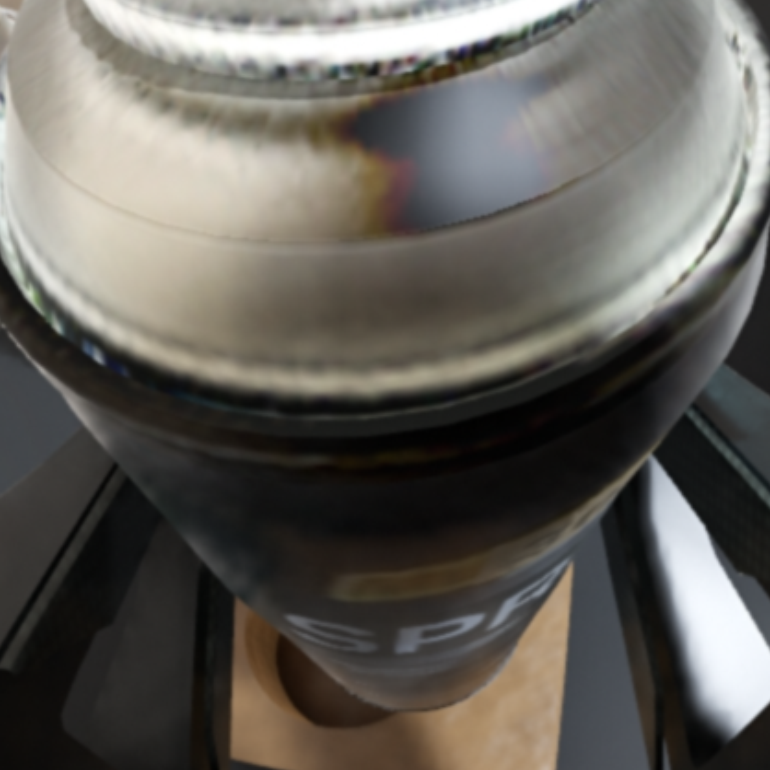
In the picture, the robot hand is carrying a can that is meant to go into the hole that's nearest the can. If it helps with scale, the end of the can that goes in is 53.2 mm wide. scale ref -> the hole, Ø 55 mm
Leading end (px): (414, 604)
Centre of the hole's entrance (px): (341, 631)
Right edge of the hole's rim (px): (443, 630)
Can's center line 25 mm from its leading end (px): (412, 582)
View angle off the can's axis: 11°
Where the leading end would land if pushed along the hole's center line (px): (425, 627)
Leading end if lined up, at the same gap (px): (320, 609)
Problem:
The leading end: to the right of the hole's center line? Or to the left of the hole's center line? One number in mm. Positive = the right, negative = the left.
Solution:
+22.5
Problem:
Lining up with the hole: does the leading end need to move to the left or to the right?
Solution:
Left
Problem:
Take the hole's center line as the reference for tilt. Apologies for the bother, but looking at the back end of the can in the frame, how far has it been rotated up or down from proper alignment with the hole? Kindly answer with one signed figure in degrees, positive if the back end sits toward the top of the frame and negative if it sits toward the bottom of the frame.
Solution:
-3°
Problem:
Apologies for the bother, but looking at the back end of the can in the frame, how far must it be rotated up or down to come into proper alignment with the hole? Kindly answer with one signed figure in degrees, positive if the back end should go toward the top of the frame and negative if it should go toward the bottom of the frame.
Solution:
+3°
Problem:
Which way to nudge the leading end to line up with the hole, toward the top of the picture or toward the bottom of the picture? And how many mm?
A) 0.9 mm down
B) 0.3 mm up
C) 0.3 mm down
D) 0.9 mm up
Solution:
A
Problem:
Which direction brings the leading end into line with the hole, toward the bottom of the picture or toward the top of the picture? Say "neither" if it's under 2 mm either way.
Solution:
neither
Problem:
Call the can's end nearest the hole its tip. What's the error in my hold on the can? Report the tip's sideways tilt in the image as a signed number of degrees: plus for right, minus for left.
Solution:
-5°
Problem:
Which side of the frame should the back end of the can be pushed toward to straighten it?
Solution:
Left
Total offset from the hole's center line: 22.6 mm
